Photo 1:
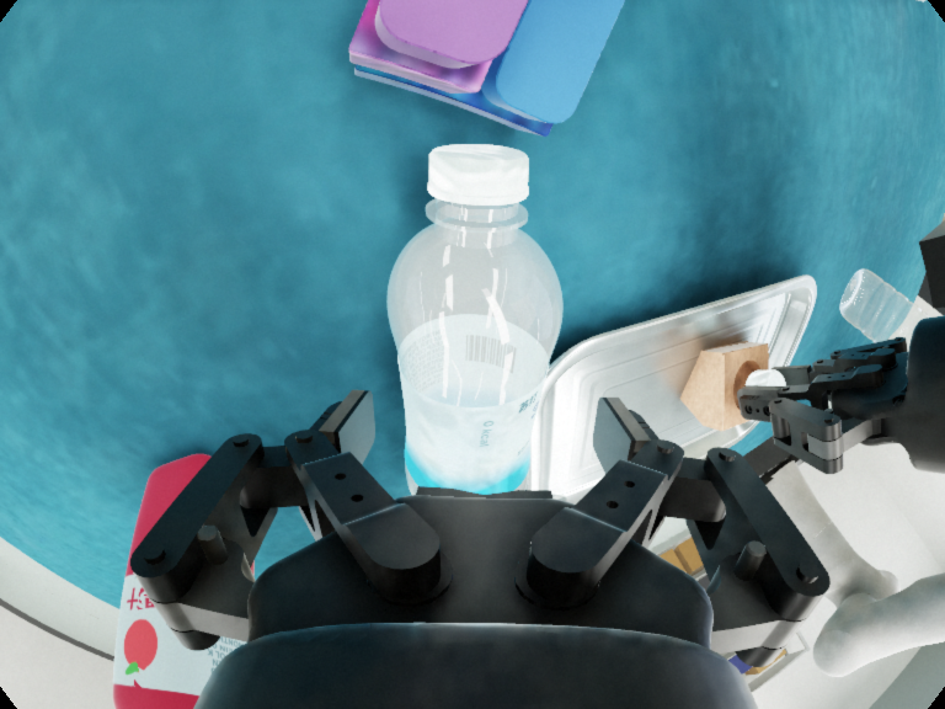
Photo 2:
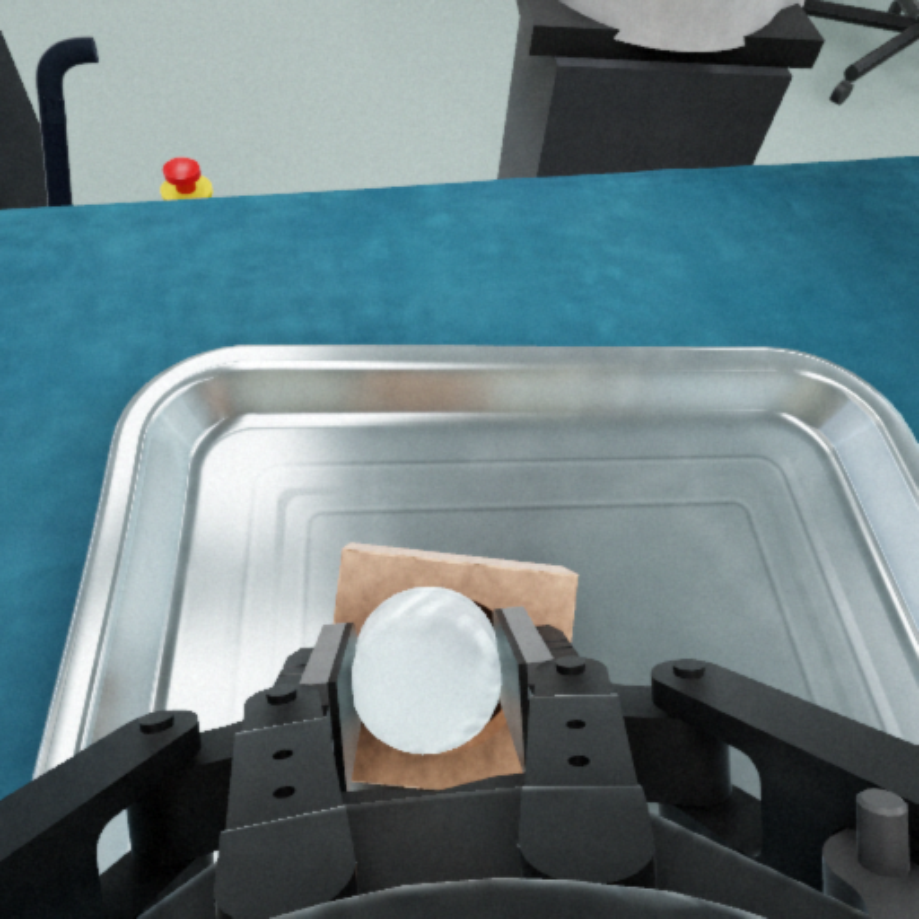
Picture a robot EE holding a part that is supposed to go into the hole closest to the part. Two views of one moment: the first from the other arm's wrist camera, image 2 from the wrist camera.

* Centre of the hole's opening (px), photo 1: (748, 386)
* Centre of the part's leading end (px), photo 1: (757, 392)
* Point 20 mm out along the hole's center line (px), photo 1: (770, 389)
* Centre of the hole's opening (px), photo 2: (444, 673)
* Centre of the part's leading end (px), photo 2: (426, 654)
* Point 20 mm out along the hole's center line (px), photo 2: (447, 698)
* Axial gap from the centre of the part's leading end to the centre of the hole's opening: 5.1 mm
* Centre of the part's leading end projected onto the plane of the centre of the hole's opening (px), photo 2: (426, 649)
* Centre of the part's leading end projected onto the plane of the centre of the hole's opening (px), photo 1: (752, 391)
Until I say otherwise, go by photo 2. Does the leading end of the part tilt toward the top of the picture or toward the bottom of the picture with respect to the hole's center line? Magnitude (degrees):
8° up
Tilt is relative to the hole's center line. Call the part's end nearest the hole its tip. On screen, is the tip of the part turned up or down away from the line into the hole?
up
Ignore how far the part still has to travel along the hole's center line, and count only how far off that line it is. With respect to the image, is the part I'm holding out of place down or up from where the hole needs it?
up
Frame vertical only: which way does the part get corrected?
Toward the bottom
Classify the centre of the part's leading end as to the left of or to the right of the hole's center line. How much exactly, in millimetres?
4.2 mm left
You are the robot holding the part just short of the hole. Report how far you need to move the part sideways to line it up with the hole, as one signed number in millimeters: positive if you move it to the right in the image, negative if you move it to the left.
+4.2 mm
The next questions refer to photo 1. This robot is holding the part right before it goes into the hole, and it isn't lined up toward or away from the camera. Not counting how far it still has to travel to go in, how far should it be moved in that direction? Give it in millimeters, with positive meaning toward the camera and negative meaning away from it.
+6.0 mm
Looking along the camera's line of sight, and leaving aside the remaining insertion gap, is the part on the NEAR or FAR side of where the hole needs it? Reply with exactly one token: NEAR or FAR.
FAR
